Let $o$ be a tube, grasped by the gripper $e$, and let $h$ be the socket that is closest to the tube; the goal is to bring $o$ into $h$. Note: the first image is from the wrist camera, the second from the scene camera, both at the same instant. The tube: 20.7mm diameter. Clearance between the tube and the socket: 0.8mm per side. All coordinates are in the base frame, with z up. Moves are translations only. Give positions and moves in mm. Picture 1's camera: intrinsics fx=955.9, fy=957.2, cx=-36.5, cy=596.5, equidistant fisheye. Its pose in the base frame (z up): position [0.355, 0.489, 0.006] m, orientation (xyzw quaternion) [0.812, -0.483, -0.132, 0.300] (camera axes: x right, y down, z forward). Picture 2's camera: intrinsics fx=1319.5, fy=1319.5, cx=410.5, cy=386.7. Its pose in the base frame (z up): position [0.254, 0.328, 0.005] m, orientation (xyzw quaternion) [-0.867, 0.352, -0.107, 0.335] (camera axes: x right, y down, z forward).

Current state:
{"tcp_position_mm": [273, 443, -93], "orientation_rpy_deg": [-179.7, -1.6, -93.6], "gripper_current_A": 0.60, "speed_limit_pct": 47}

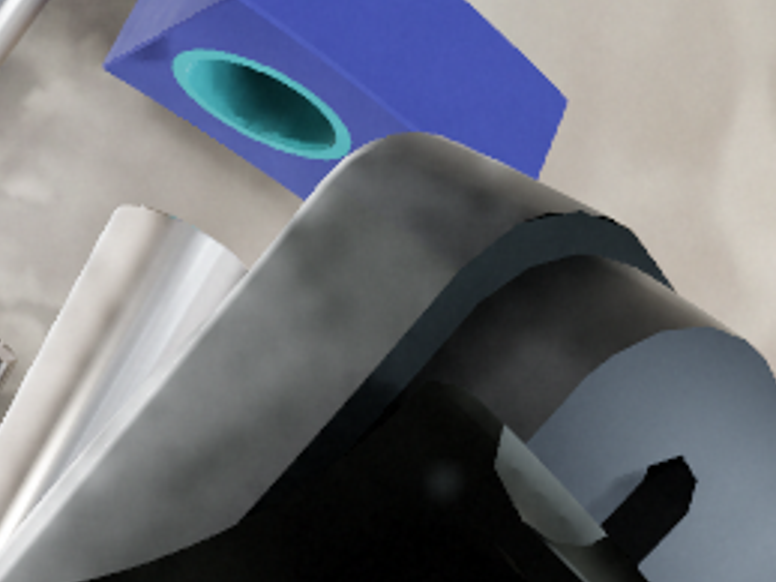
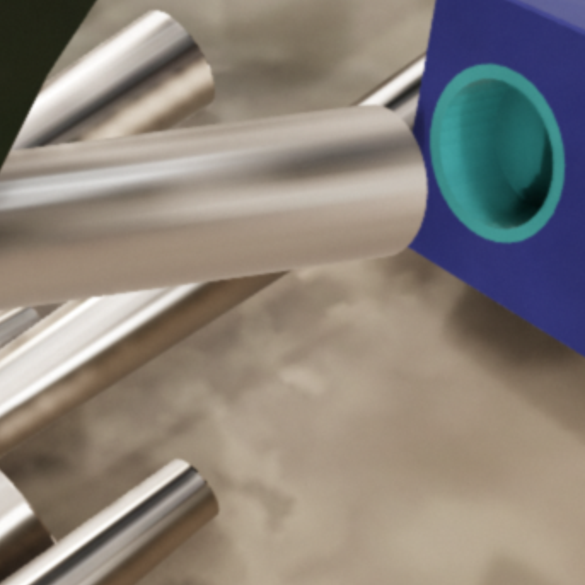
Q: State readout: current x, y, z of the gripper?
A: [273, 443, -93]
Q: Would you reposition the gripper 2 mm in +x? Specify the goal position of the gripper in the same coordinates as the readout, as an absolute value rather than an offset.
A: [275, 443, -93]
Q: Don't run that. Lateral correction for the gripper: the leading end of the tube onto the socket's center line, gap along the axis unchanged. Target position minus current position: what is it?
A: [0, -1, 0]
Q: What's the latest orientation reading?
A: [-179.7, -1.6, -93.6]
